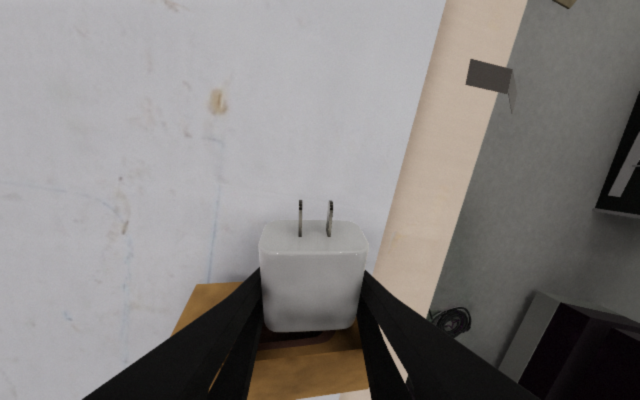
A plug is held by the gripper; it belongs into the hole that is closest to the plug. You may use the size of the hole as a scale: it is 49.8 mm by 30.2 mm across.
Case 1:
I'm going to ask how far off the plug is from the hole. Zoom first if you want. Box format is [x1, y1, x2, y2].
[160, 120, 440, 400]
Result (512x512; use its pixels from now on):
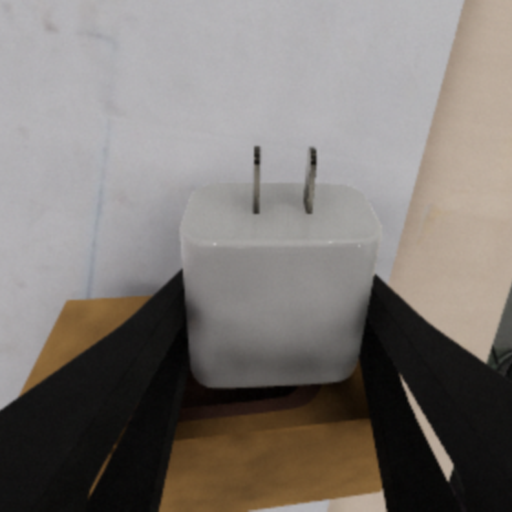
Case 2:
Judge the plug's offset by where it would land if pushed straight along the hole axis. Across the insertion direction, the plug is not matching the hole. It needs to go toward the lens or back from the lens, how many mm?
Back from the lens, 1.7 mm.
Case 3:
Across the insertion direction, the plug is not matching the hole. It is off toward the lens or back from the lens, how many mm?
Toward the lens, 1.7 mm.
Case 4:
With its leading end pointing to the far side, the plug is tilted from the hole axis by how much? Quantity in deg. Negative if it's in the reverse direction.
-6
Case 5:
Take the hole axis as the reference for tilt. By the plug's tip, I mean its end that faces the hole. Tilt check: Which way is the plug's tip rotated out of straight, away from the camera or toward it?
The tip is rotated 6° toward the camera.
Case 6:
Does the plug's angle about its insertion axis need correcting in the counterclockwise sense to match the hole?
Yes.
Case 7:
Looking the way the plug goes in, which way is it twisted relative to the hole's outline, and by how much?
Clockwise, 3°
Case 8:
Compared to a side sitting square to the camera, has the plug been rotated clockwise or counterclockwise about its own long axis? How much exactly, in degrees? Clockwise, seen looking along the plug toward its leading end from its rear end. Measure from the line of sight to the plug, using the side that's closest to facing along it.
5° counterclockwise
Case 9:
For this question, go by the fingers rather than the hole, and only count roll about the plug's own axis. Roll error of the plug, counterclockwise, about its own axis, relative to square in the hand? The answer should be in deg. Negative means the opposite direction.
3
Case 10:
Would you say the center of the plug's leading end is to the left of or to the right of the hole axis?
right
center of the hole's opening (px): [221, 350]
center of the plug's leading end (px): [274, 344]
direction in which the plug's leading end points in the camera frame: [-0.06, 0.92, 0.38]
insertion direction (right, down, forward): [-0.07, 0.88, 0.48]
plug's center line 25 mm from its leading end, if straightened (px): [278, 287]
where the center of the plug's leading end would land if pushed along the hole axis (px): [274, 352]
